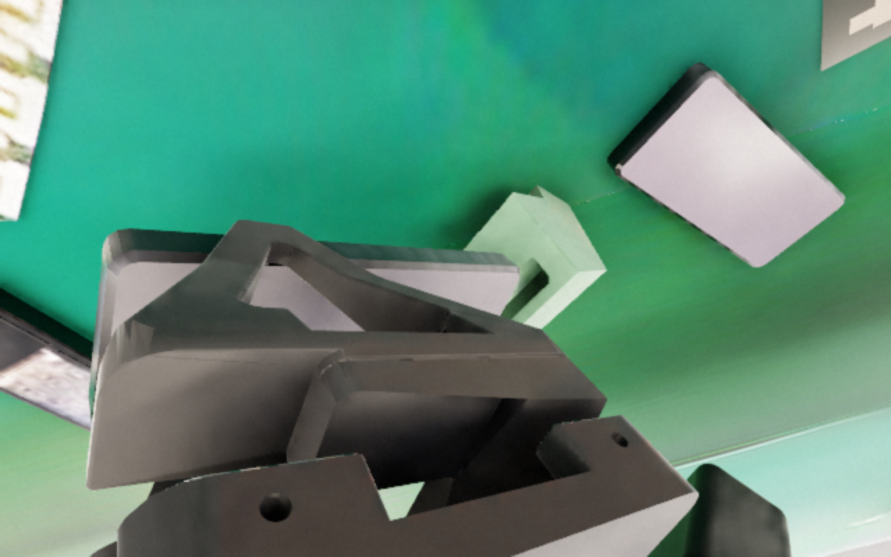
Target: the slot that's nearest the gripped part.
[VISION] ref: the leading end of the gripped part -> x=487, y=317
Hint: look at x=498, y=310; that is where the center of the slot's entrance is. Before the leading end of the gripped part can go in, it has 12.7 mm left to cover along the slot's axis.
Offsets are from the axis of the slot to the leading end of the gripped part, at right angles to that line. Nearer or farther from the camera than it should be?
nearer
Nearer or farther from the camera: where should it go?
farther
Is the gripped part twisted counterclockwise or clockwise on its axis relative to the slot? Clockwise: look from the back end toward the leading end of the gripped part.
Counterclockwise
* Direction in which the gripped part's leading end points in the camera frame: [0.76, 0.01, 0.65]
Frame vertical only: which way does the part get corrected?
Toward the top
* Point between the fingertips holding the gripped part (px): x=240, y=313
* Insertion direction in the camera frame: [0.62, -0.04, 0.78]
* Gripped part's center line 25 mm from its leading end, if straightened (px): x=448, y=324
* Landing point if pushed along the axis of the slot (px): x=505, y=314
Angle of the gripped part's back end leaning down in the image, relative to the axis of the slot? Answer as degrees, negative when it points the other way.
-5
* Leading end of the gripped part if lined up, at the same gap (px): x=481, y=313
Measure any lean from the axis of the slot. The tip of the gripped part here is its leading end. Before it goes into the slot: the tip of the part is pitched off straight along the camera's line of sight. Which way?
Toward the lens
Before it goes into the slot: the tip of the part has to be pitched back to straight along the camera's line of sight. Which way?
Away from the lens
